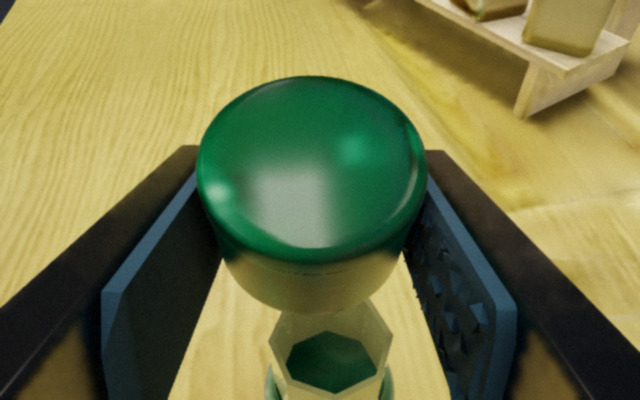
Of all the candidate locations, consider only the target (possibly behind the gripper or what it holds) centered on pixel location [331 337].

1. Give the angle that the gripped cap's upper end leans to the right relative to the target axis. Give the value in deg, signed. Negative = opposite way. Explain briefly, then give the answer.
Leading end at (311, 228)
20 mm back along its center line: (312, 164)
If it were straight, that would be at (309, 145)
The difference has a component of 3.2 px to the right
At about 6.37 px/mm, that's 3.2 / 6.37 = 0.5 mm
Its upper end leans asin(0.5 / 20) = 1° that way, so its leading end points to the left
=> 1

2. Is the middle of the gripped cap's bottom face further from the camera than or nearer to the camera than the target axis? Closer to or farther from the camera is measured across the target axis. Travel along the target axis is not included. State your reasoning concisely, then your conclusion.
Leading end at (311, 228), target at (331, 337)
Gap along the axis ≈ 32.9 mm
Pushed straight on, it lands at (312, 319)
Its miss has a component of 18.2 px further from the camera
Scale that way ≈ 3.83 px/mm
Offset = 18.2 / 3.83 = 4.8 mm
=> further

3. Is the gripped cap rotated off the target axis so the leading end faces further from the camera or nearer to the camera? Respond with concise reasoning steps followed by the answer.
If it were straight, the gripped cap would be seen about 41° from end-on
It's seen about 29° from end-on
Its upper end leans 41 - 29 = 12° nearer to the camera, so its leading end points further from the camera
=> further

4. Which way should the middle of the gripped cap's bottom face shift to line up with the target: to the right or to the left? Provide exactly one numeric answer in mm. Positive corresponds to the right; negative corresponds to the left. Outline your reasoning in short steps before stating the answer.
Leading end at (311, 228), target at (331, 337)
Gap along the axis ≈ 32.9 mm
Pushed straight on, it lands at (312, 319)
Its miss has a component of 18.8 px to the left
Scale that way ≈ 4.25 px/mm
Offset = 18.8 / 4.25 = 4.4 mm
=> 4.4

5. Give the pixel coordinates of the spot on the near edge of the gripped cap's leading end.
(308, 316)

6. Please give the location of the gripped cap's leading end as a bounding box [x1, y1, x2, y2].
[219, 156, 401, 316]

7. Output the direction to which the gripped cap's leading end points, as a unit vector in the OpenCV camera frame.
[-0.02, 0.54, 0.84]

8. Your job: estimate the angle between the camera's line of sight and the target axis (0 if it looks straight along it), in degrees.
28 degrees

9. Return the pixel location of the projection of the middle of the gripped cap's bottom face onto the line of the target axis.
(334, 248)

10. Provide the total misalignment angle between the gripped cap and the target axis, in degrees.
12 degrees
